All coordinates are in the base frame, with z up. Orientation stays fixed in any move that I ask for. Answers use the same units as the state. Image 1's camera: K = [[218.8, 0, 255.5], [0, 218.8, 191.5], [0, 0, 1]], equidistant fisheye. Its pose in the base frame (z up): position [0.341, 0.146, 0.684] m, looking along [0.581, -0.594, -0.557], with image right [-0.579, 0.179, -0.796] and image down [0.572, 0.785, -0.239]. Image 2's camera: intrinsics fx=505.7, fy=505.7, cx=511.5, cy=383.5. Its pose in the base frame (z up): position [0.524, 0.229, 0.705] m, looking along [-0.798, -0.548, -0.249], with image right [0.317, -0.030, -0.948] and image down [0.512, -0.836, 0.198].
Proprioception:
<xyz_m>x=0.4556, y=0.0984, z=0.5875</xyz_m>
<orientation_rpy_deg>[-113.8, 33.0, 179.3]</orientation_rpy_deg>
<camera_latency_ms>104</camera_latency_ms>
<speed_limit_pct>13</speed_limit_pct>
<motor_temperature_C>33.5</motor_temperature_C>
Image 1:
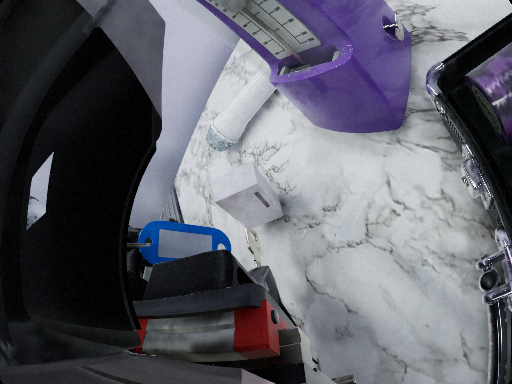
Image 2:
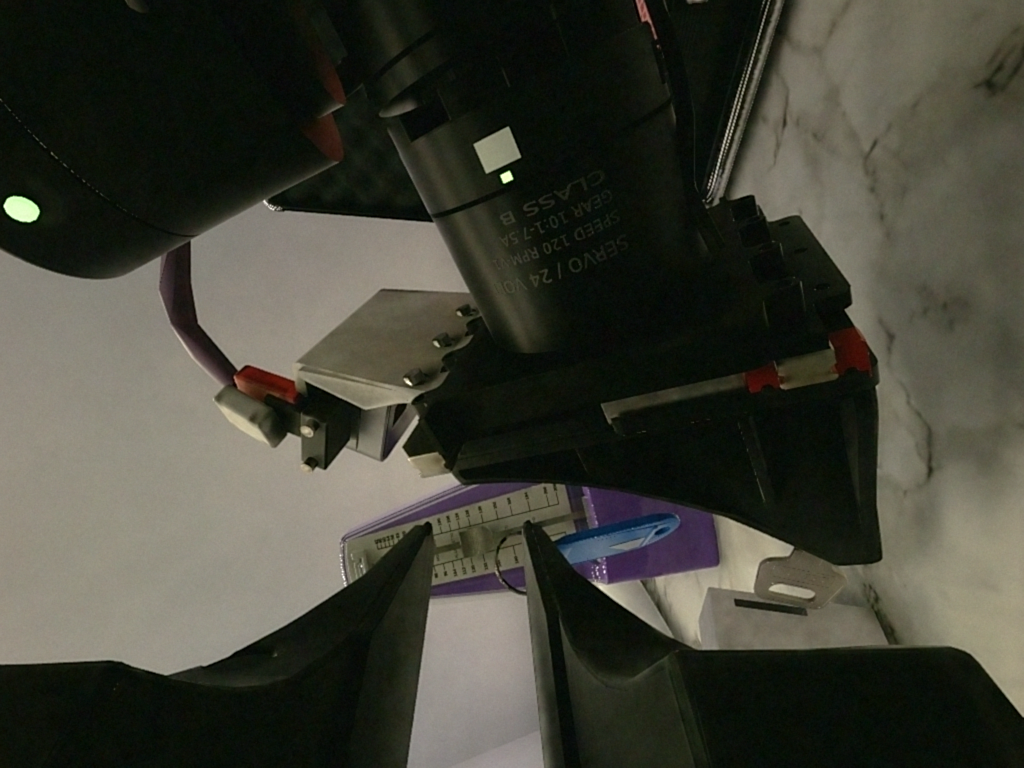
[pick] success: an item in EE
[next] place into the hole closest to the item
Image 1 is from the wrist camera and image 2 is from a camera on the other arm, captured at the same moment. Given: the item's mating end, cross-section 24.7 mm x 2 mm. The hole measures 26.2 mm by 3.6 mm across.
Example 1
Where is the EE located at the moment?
x=0.4556, y=0.0984, z=0.5875
